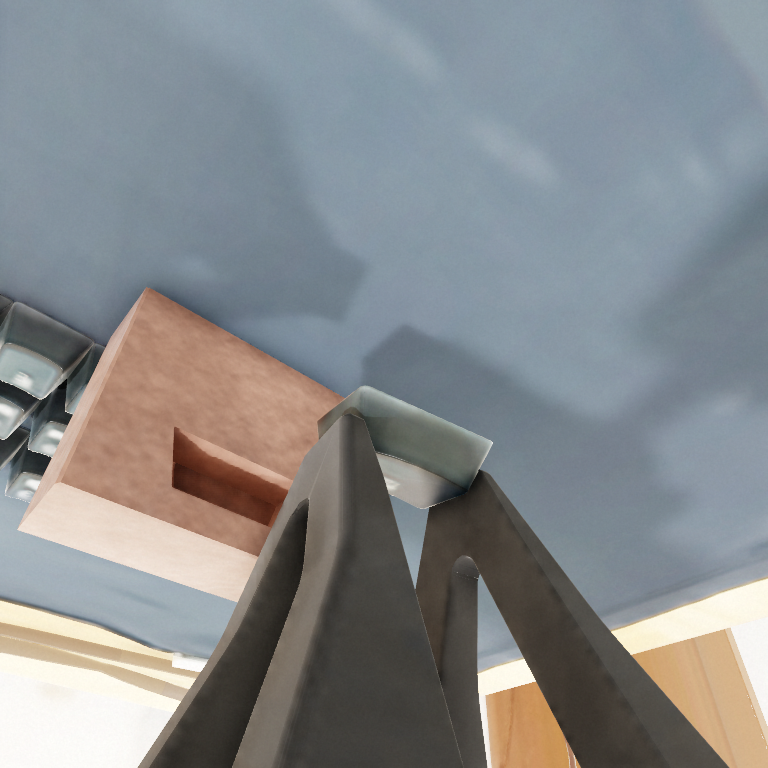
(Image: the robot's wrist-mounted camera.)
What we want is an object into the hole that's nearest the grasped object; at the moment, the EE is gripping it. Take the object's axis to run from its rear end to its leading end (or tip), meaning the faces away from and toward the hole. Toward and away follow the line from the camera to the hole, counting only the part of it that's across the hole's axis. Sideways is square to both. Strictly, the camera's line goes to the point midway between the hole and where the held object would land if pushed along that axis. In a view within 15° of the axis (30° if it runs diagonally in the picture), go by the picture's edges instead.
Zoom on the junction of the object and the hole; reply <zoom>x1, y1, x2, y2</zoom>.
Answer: <zoom>130, 300, 550, 720</zoom>
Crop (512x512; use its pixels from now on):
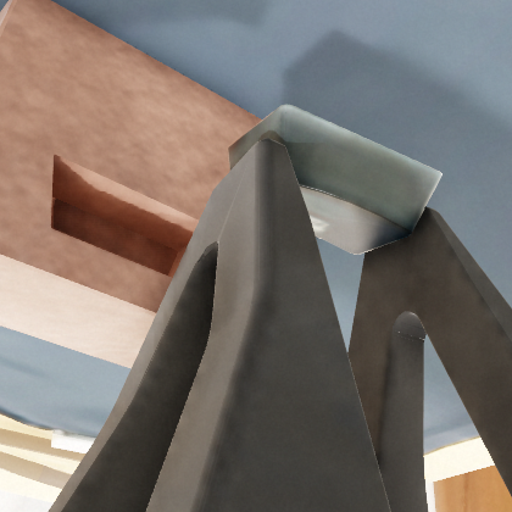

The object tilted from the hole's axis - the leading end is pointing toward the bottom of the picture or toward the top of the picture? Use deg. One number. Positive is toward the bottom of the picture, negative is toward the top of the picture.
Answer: -1

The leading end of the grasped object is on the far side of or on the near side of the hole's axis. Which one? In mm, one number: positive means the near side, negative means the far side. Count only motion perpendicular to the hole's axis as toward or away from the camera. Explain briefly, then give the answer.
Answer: Leading end at (298, 206), hole at (130, 223)
Gap along the axis ≈ 22.3 mm
Pushed straight in, it lands at (214, 263)
Its miss has a component of 45.0 px to the far side
Scale that way ≈ 4.68 px/mm
Offset = 45.0 / 4.68 = 9.6 mm
=> -9.6

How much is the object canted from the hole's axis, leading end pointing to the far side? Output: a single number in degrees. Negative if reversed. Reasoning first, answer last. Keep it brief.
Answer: If it were straight, the object would be seen about 51° from end-on
It's seen about 38° from end-on
Its rear end leans 51 - 38 = 13° to the near side, so its leading end points to the far side
=> 13

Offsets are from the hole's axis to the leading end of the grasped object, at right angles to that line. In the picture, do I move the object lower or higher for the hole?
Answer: Move it higher in the picture.

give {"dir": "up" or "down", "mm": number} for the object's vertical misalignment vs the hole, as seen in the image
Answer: {"dir": "down", "mm": 13.5}

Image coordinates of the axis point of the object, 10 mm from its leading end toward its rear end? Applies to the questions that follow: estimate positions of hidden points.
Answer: (334, 184)

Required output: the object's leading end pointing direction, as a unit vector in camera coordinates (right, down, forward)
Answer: [-0.53, 0.42, 0.73]

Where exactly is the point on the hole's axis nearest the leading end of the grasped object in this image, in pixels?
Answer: (210, 158)

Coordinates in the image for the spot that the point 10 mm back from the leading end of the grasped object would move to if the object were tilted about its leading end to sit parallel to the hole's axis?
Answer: (342, 177)
